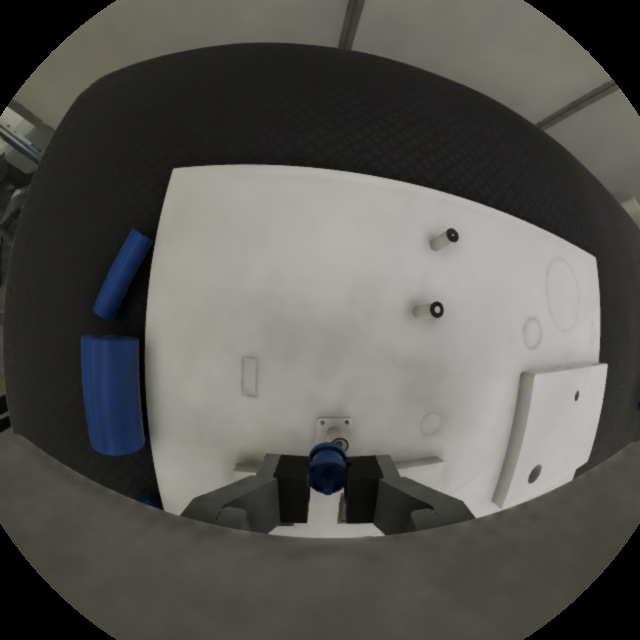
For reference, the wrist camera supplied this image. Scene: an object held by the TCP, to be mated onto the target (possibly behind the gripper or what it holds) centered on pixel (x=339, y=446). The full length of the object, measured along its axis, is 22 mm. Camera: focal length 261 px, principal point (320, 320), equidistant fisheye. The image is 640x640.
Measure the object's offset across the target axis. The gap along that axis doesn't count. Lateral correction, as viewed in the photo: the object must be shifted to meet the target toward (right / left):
Right

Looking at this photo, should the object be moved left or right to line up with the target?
It should be moved right.

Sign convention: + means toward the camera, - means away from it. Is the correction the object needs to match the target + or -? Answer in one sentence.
The correction is -.

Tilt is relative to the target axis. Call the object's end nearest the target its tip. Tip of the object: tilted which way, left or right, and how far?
8° to the right
